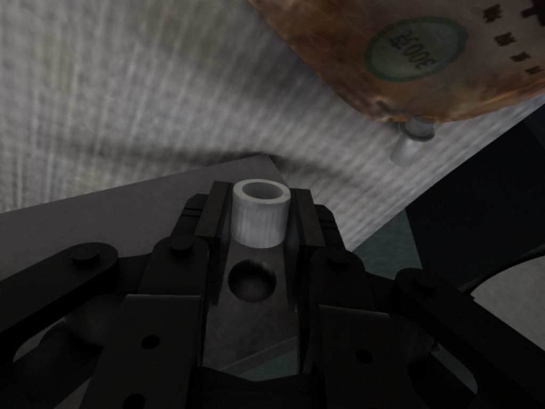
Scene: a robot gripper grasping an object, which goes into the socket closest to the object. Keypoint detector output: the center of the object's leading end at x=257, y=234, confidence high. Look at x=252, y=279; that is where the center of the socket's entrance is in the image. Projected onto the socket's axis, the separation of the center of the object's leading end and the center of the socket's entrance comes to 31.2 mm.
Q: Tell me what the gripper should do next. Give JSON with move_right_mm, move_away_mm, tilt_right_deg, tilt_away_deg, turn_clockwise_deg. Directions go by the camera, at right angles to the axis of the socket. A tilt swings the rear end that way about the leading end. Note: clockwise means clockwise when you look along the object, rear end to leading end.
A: {"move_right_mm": -0.1, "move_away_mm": 0.0, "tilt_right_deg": 0, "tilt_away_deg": -22, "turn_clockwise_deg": 0}
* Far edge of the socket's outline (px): x=254, y=259
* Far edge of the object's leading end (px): x=259, y=221
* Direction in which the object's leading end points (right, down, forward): [-0.11, 0.89, 0.44]
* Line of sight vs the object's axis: 59°
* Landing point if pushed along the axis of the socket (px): x=252, y=279
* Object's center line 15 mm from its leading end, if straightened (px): x=260, y=205
